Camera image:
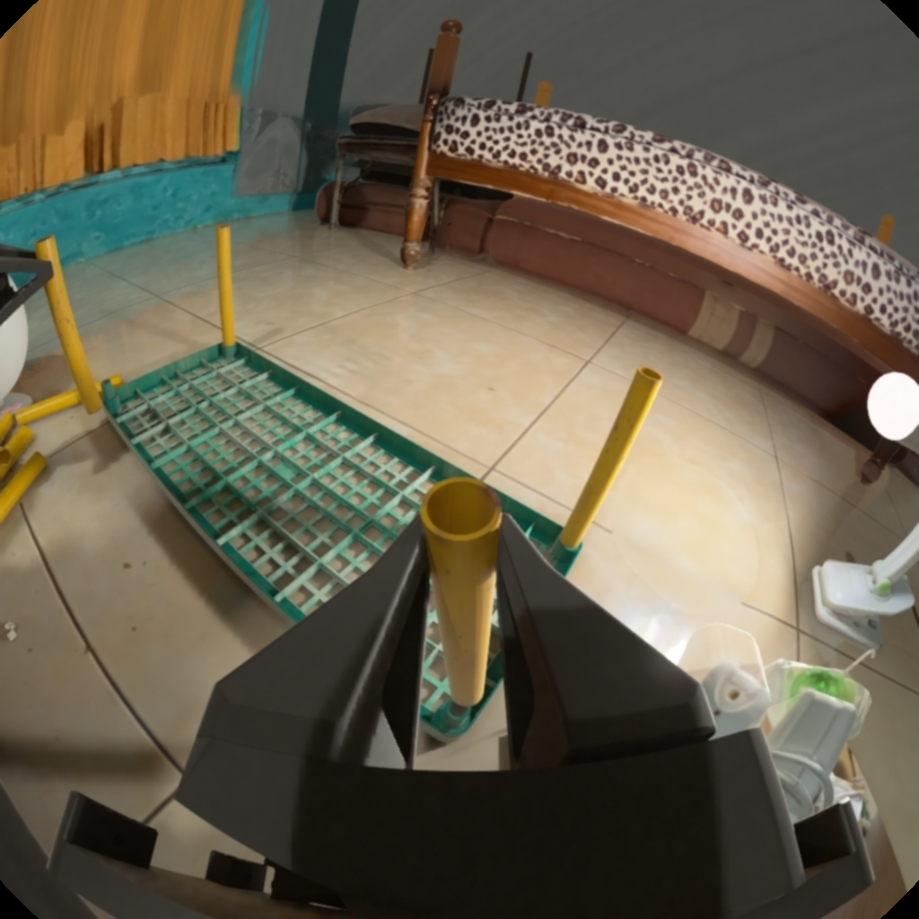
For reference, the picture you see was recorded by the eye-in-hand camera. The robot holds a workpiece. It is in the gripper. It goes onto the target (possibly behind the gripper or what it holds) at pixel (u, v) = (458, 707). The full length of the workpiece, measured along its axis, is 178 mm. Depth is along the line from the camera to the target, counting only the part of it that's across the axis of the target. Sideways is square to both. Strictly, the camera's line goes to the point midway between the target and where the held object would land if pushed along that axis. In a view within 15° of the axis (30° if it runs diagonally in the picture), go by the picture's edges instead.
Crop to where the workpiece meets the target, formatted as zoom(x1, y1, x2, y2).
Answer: zoom(430, 630, 550, 750)
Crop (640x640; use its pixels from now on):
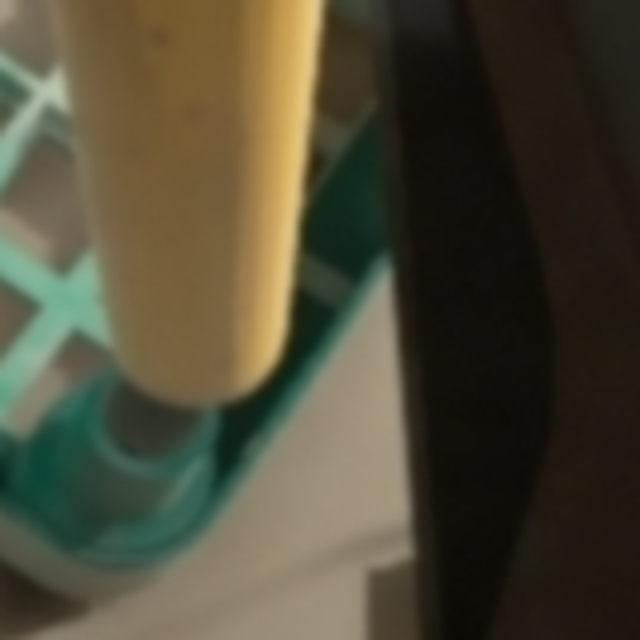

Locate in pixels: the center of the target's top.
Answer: (151, 414)

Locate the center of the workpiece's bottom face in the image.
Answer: (195, 325)

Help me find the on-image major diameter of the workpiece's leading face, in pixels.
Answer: 176

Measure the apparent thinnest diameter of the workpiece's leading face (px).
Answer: 162

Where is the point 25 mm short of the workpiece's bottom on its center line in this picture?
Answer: (194, 268)

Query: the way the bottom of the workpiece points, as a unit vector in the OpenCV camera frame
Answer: [0.02, 0.71, 0.71]

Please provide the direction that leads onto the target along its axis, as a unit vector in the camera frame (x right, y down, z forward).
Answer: [-0.17, 0.76, 0.63]

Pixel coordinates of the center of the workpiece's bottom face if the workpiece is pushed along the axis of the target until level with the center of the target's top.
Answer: (177, 356)

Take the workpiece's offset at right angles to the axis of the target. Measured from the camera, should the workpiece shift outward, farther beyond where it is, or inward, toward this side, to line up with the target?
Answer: Inward

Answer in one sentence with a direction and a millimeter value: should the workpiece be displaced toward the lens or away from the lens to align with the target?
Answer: It should be displaced 8 mm toward the lens.

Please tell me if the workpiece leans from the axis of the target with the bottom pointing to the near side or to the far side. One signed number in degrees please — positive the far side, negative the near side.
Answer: 10.3

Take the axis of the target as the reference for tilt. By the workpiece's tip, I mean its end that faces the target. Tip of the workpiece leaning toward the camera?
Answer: No

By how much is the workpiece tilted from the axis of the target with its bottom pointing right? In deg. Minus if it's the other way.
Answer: 7.2
